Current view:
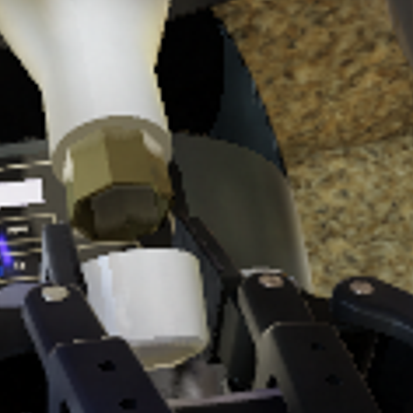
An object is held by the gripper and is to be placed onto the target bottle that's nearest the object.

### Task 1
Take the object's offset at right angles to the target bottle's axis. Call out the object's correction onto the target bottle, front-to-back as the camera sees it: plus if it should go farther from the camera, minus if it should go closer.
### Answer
-7 mm
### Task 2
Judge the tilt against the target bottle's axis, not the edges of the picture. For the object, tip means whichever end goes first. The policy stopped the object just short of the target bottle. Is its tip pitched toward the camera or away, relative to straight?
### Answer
Its tip is pitched toward the camera.
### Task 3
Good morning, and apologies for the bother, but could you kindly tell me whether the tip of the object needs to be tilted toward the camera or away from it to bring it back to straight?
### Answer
Away
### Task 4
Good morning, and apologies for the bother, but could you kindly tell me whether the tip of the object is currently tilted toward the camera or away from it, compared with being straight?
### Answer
Toward
